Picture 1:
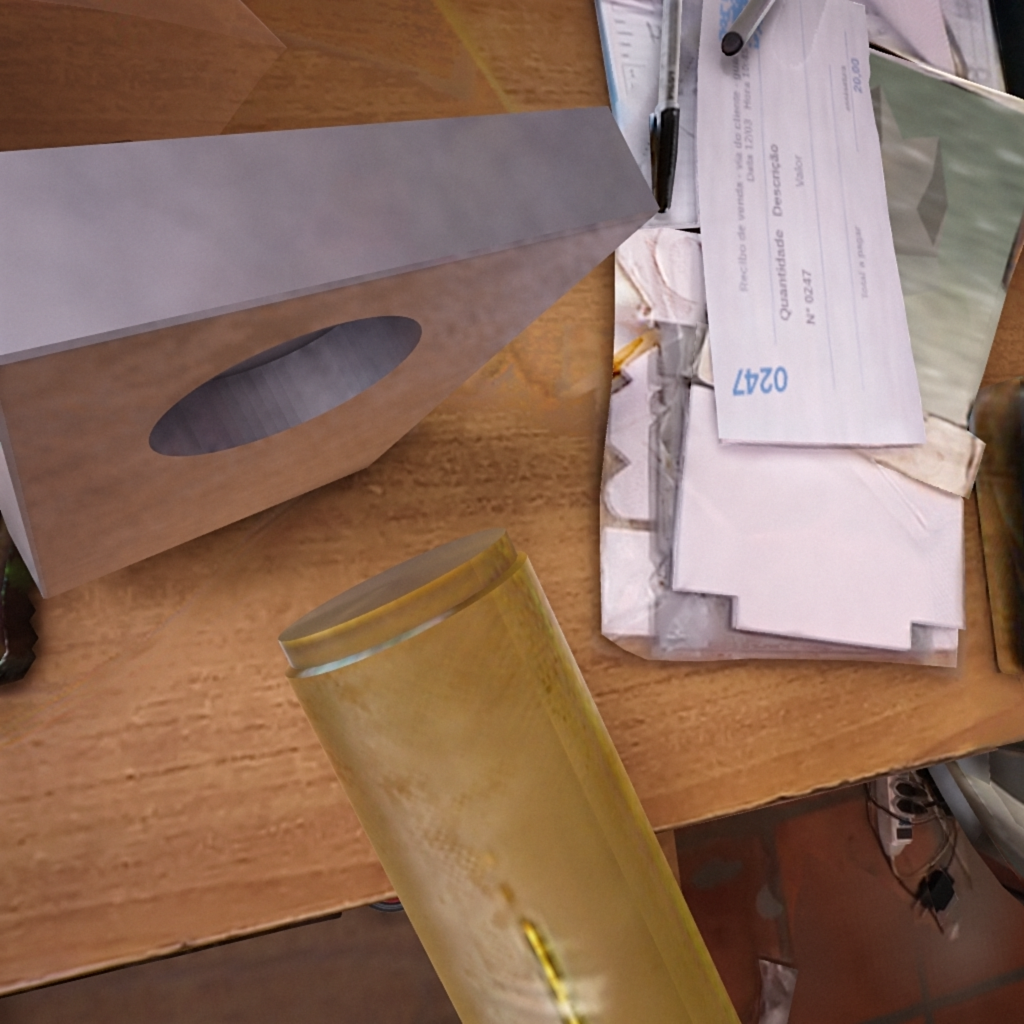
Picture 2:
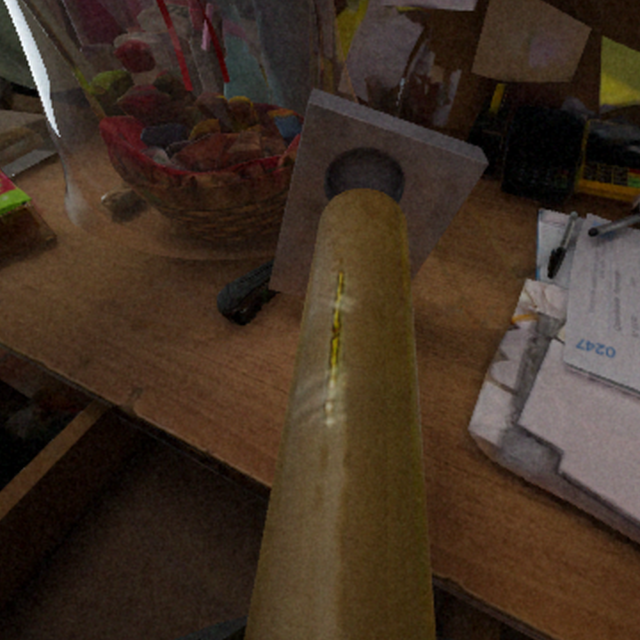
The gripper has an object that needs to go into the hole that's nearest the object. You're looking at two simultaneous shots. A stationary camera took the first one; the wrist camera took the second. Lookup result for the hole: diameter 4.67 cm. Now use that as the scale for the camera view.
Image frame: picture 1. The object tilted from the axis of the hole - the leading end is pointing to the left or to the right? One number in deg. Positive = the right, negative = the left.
2
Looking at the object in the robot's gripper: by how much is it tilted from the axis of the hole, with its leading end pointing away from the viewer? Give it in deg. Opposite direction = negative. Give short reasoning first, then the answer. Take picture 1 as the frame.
Leading end at [394, 580]
50 mm back along its center line: [519, 839]
If it were straight, that would be at [533, 847]
The difference has a component of 12.6 px away from the viewer
At about 2.63 px/mm, that's 12.6 / 2.63 = 4.8 mm
Its tail end leans asin(4.8 / 50) = 6° that way, so its leading end points toward the viewer
=> -6
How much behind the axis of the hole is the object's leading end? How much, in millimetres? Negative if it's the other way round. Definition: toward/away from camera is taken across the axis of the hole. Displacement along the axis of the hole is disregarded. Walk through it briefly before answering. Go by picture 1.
Picture 1: leading end at [394, 580], hole at [294, 390]
Picture 2: leading end at [363, 221], hole at [364, 186]
Let g be the gap along the axis, d the offset away from picture 1's camera, and s the offset to the right in picture 1
s ≈ 0.3 mm
In picture 1 it looks 33.8 mm out along the axis: 0.96 g + 0.26 d = 33.8
In picture 2 it looks 17.3 mm out along the axis: 0.51 g + 0.86 d - 0.09 s = 17.3
Solving: g = 35.4 mm, d = -0.9 mm
=> -0.9
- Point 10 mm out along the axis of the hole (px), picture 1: [322, 445]
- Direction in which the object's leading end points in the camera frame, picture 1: [-0.41, -0.90, -0.11]
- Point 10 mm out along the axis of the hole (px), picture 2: [363, 195]
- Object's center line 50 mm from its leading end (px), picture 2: [358, 305]
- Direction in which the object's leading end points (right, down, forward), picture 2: [0.05, -0.76, 0.64]
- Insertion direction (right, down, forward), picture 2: [0.03, -0.70, 0.72]
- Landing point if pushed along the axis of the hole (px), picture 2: [364, 185]
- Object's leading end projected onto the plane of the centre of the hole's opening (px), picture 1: [295, 389]
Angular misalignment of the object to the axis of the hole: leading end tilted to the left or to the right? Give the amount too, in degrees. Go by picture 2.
Right, 1 degree
